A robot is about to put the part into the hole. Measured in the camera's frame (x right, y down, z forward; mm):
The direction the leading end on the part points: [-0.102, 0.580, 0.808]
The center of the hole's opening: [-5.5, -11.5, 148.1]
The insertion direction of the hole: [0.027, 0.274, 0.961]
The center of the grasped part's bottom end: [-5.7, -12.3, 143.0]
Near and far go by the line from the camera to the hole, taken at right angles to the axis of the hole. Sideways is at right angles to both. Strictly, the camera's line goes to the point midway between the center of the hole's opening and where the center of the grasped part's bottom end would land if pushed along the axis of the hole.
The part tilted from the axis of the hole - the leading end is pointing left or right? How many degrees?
11° left
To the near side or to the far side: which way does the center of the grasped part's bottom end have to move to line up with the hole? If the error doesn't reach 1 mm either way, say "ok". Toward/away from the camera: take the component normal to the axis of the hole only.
ok
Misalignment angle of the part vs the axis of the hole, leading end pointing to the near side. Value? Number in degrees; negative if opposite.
18
